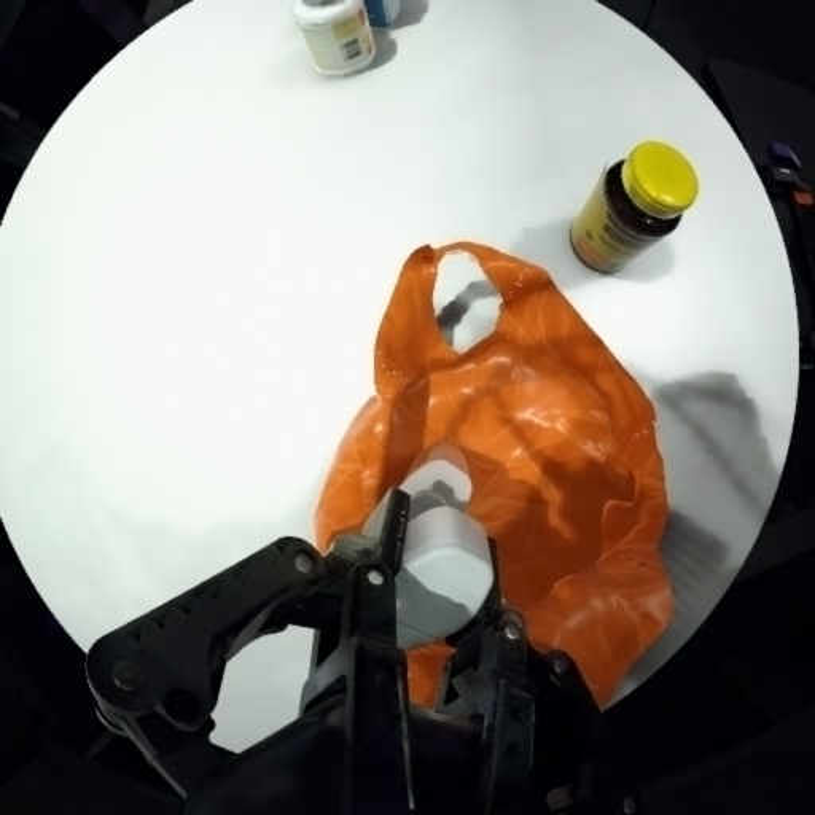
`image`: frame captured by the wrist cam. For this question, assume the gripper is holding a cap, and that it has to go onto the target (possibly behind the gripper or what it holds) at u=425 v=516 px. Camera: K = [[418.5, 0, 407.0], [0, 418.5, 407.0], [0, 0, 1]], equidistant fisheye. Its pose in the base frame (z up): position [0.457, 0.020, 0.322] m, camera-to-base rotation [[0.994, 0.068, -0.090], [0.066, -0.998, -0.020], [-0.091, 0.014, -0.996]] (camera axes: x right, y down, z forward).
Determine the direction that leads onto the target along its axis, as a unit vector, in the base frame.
[0.00, 0.00, -1.00]

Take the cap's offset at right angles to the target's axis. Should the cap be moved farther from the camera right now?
No

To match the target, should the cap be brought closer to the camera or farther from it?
Closer

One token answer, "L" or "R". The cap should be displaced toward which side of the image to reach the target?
L

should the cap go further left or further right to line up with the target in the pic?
further left

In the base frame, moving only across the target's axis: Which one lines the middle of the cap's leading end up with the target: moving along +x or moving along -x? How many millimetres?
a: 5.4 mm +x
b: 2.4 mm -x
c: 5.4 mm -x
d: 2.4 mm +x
b

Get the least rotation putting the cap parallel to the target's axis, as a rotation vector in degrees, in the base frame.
[-18, -4, 0]

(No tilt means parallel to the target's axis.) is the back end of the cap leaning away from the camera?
yes

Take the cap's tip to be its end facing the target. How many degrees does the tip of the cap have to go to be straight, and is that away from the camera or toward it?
18°, away from the camera

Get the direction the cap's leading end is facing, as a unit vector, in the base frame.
[-0.06, 0.31, -0.95]
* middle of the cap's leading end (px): (426, 561)
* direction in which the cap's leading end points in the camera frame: [0.05, -0.32, 0.94]
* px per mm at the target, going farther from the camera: 2.3
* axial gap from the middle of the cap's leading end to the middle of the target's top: 36.8 mm
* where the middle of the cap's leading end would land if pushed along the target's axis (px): (430, 529)
